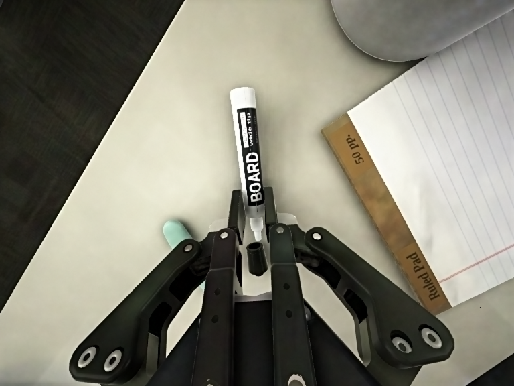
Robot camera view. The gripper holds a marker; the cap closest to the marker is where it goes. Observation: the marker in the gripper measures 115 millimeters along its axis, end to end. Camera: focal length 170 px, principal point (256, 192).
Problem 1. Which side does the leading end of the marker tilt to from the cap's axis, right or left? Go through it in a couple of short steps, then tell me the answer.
Leading end at (258, 240)
50 mm back along its center line: (252, 184)
If it were straight, that would be at (249, 183)
The difference has a component of 2.9 px right
At about 1.25 px/mm, that's 2.9 / 1.25 = 2.3 mm
Its rear end leans asin(2.3 / 50) = 3° that way, so its leading end points left
Final answer: left
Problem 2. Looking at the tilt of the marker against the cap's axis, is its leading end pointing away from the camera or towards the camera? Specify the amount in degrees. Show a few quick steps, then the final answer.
If it were straight, the marker would be seen about 63° from end-on
It's seen about 58° from end-on
Its rear end leans 63 - 58 = 5° towards the camera, so its leading end points away from the camera
Final answer: away, 5 degrees
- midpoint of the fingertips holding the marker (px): (253, 198)
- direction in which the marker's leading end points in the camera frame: [0.10, 0.95, 0.28]
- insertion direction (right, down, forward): [0.15, 0.97, 0.20]
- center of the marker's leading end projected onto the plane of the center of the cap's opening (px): (259, 247)
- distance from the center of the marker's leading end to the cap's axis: 5.6 mm
